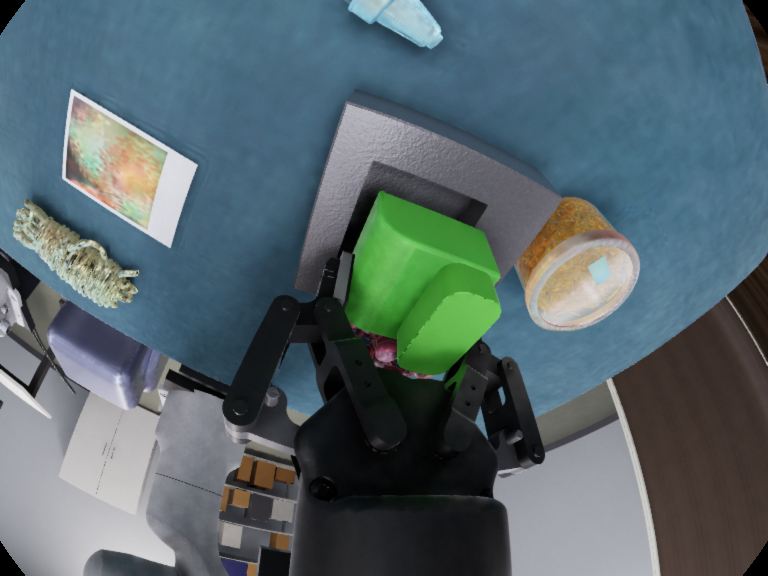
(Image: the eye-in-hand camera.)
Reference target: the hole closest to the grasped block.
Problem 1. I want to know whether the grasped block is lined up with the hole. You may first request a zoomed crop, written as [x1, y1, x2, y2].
[260, 130, 510, 380]
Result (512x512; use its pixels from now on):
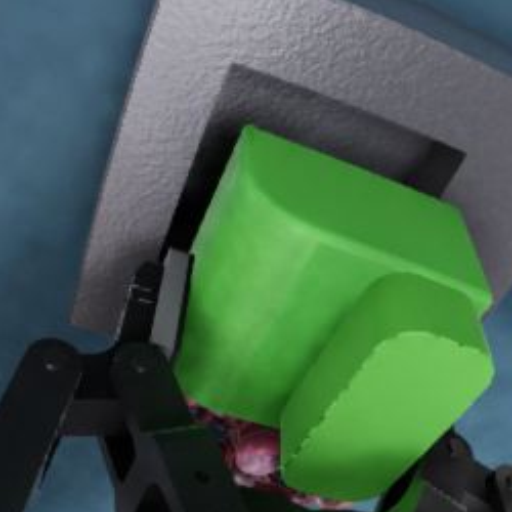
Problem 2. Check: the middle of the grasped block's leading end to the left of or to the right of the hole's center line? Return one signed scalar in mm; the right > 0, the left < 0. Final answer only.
+0.2
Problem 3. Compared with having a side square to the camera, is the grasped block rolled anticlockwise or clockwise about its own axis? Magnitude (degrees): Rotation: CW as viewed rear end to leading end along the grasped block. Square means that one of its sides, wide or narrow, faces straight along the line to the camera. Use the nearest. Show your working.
Across its leading end, its midline runs from (203, 219) to (405, 290)
Square to the camera, that would run from (198, 263) to (420, 249)
So it's rolled about 28° clockwise
Answer: Clockwise, 28 degrees
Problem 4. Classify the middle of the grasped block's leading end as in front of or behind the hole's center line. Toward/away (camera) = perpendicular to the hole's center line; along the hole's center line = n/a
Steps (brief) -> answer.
Leading end at (309, 256), hole at (304, 208)
Gap along the axis ≈ 1.5 mm
Pushed straight in, it lands at (309, 252)
Its miss has a component of 44.7 px away from the viewer
Scale that way ≈ 2.94 px/mm
Offset = 44.7 / 2.94 = 15.2 mm
Answer: Behind
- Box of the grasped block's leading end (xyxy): [169, 121, 462, 358]
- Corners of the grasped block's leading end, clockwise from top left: (246, 121), (462, 209), (355, 358), (169, 300)
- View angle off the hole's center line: 34 degrees
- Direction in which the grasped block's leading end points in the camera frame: [0.03, -0.68, 0.73]
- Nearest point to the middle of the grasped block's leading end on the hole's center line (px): (305, 211)
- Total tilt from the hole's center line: 1 degree
